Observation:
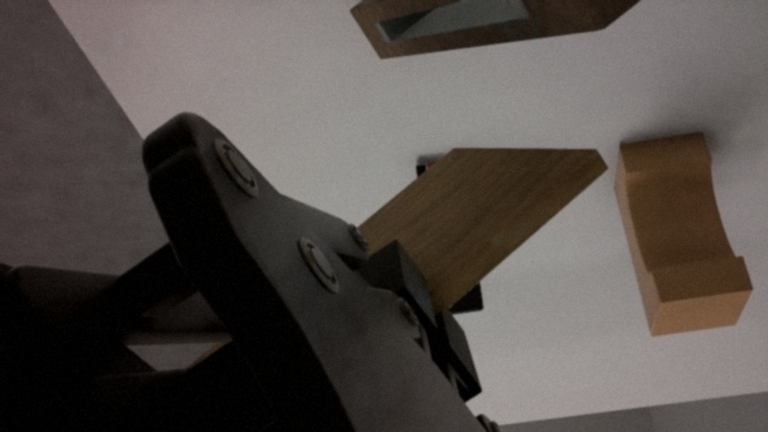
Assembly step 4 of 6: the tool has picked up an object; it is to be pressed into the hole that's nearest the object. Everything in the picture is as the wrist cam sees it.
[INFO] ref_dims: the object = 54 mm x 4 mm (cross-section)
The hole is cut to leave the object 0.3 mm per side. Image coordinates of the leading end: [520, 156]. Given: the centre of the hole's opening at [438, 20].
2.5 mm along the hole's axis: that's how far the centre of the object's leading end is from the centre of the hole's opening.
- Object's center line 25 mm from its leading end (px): [416, 243]
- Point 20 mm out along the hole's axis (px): [351, 85]
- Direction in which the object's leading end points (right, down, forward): [0.75, -0.62, 0.21]
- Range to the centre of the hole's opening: 16.6 cm
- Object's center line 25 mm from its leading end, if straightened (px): [415, 241]
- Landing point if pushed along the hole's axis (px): [530, 147]
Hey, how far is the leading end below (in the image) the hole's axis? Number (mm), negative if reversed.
28.0
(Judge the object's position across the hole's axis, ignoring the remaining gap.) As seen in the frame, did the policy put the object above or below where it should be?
Below
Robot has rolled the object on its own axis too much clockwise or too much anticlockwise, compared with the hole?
anticlockwise
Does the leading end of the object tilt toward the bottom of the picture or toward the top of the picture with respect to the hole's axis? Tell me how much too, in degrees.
Up, 1 degree
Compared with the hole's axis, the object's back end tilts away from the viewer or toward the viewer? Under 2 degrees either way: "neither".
neither
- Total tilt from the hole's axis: 1 degree
